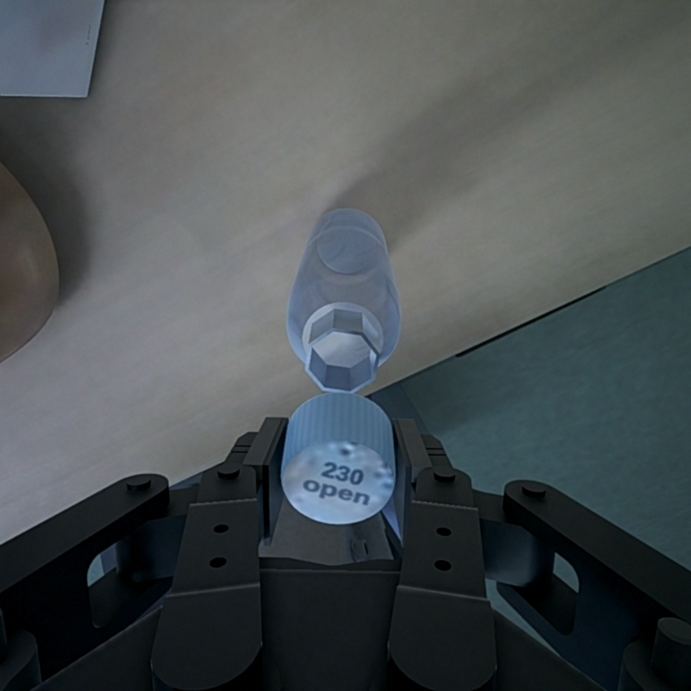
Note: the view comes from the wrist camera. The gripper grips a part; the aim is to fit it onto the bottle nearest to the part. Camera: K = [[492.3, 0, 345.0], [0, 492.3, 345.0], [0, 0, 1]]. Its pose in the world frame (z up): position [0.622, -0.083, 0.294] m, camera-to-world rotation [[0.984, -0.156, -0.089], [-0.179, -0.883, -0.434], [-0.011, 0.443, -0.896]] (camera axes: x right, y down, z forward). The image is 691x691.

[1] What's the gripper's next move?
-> Shift the part 10 mm towards the camera. Then guide it straight on.

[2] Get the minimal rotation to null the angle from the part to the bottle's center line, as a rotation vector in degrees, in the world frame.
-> [-1, 0, 0]

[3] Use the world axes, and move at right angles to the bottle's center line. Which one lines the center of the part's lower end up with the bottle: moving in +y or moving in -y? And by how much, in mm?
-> +y, 9 mm

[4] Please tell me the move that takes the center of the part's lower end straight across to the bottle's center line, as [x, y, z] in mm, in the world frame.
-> [2.0, 9.4, 0.0]

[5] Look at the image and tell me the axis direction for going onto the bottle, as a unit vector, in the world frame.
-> [0.00, 0.00, -1.00]

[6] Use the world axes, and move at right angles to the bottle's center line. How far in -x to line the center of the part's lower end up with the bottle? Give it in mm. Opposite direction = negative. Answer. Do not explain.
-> -2

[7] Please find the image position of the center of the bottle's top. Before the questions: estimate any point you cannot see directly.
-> (342, 362)

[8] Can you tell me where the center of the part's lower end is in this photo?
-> (339, 434)

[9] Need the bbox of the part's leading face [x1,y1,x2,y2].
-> [287, 390, 392, 475]

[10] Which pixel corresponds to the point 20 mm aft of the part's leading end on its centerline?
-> (338, 478)

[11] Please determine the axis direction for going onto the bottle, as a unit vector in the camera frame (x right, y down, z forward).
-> [0.01, -0.44, 0.90]

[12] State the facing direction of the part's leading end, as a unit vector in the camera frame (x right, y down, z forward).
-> [0.01, -0.46, 0.89]

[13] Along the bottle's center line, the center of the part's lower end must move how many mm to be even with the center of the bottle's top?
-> 31 mm

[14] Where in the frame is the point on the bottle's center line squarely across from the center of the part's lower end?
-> (340, 409)

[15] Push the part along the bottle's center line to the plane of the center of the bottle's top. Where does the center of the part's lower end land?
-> (341, 384)
